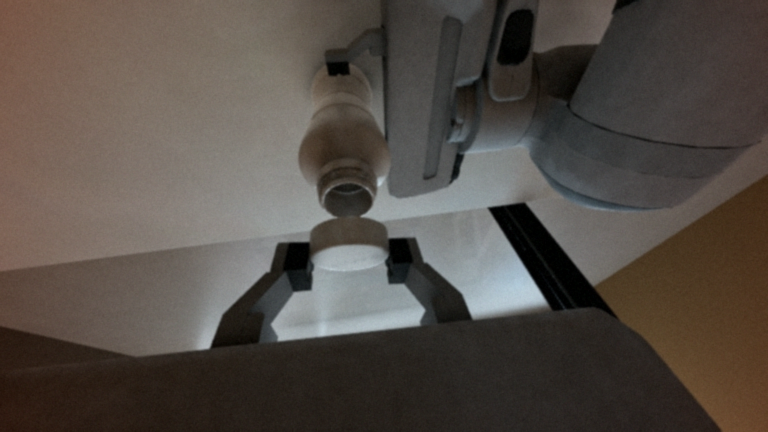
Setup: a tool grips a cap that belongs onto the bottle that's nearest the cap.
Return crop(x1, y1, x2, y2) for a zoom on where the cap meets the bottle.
crop(250, 130, 420, 300)
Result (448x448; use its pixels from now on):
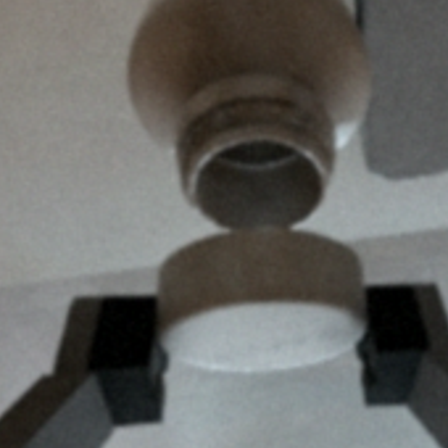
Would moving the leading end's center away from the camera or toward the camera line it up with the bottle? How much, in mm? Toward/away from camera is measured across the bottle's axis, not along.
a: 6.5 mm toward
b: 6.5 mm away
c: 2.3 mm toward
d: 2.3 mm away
b
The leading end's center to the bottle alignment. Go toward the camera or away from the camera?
Away
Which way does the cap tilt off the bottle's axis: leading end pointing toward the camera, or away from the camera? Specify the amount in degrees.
12 degrees toward
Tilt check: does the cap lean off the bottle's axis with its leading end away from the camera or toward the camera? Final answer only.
Toward
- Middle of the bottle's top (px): (259, 190)
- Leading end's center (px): (263, 276)
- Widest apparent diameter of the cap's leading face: 204 px
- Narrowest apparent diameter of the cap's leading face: 89 px
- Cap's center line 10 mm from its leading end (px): (264, 325)
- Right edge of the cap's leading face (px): (361, 271)
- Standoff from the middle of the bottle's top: 30.5 mm
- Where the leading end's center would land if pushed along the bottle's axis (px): (257, 170)
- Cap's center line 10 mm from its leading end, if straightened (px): (265, 320)
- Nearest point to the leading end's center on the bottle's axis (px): (266, 296)
